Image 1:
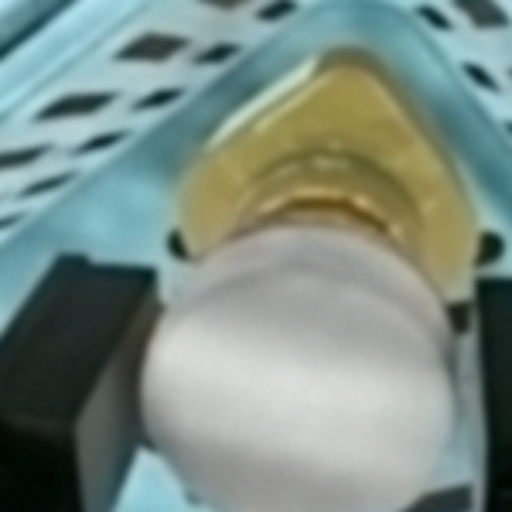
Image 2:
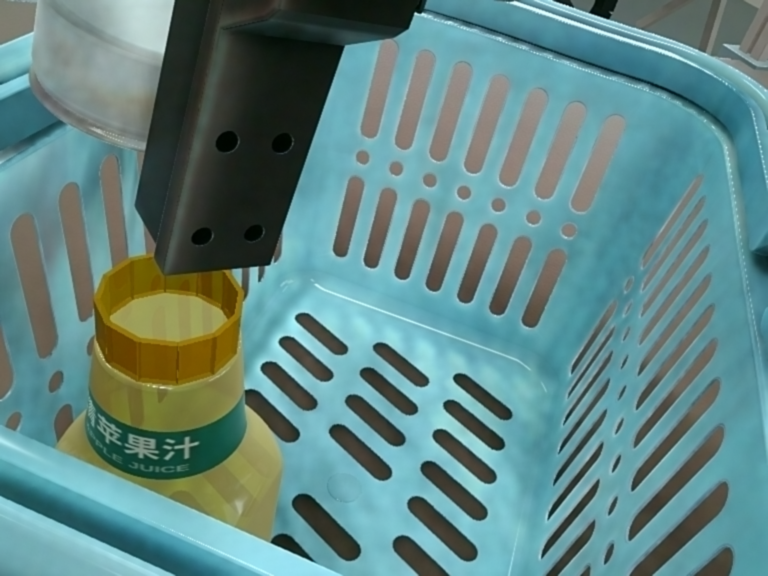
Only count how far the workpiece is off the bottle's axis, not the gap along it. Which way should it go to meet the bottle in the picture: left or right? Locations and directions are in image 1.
Left
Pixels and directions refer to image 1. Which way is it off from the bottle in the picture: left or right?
Right
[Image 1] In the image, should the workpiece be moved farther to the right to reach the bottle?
No
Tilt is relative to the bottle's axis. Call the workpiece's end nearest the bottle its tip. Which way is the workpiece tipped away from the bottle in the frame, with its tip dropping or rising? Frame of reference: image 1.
rising
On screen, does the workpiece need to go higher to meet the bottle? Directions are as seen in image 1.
No
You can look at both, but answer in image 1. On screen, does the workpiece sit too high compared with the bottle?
Yes
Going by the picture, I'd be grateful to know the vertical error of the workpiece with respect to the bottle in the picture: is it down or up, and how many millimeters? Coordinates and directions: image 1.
Up, 5.5 mm
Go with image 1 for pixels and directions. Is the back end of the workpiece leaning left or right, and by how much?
Left, 3°
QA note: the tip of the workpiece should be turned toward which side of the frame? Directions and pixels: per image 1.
Left
